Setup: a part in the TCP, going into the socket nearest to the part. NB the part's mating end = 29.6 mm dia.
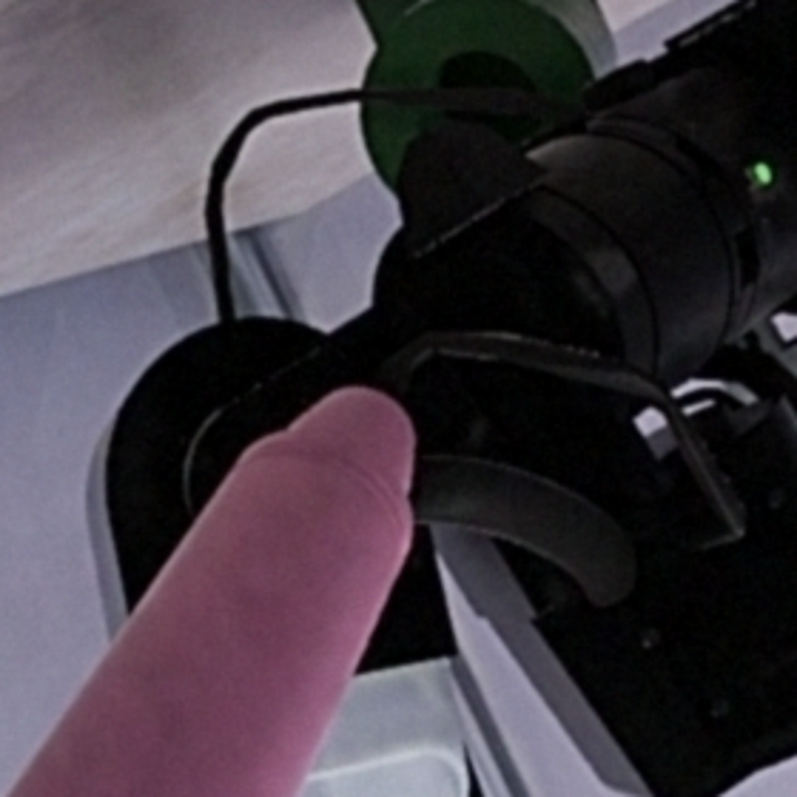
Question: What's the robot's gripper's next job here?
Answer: Tilt the part's tail end 4° right and 9° up in the image, pivoting on its leading end. Move the part 11.6 mm left and 9.5 mm up in the image. Then guide it straight in.
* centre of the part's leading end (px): (365, 429)
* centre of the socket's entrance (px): (478, 115)
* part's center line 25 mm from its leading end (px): (323, 508)
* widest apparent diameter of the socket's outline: 128 px
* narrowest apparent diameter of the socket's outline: 125 px
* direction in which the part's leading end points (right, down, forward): [0.27, -0.52, 0.82]
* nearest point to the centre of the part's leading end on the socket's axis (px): (295, 370)
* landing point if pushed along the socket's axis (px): (521, 153)
